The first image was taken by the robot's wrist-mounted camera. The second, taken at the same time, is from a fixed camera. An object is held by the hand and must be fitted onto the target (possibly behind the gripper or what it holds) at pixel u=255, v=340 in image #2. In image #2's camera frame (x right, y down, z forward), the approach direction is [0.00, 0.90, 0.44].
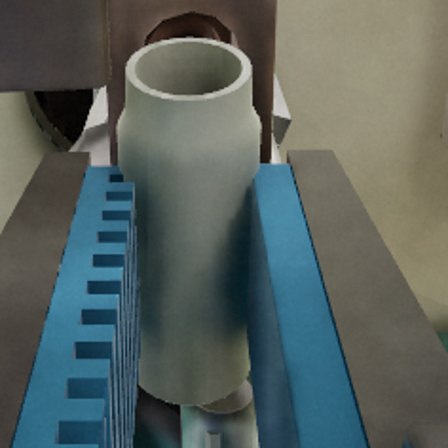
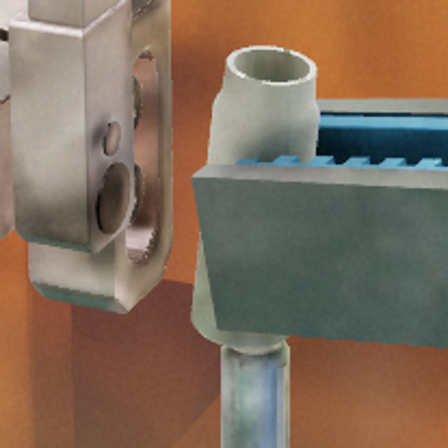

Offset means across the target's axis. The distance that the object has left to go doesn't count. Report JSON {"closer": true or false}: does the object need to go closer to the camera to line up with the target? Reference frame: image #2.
{"closer": false}
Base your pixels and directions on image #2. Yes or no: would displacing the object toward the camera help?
No
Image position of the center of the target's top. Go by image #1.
(221, 391)
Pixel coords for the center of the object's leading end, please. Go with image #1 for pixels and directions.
(190, 364)
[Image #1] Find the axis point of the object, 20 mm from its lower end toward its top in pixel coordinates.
(188, 185)
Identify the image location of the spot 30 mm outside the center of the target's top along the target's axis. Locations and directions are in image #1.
(224, 91)
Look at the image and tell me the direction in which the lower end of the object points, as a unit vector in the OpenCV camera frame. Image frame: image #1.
[0.02, 0.76, 0.65]
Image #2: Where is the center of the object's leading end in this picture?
(242, 325)
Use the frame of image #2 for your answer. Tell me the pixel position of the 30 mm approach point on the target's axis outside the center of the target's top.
(256, 81)
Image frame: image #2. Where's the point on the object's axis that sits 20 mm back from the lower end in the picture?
(261, 157)
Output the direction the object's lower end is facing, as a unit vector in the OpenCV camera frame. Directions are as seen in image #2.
[-0.10, 0.87, 0.48]
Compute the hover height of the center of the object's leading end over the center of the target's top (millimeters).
3
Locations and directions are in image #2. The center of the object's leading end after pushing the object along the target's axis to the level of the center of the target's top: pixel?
(242, 350)
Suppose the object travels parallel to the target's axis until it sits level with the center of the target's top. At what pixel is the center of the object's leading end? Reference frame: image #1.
(190, 390)
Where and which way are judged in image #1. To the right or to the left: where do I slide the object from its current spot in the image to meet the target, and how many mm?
To the right, 3 mm
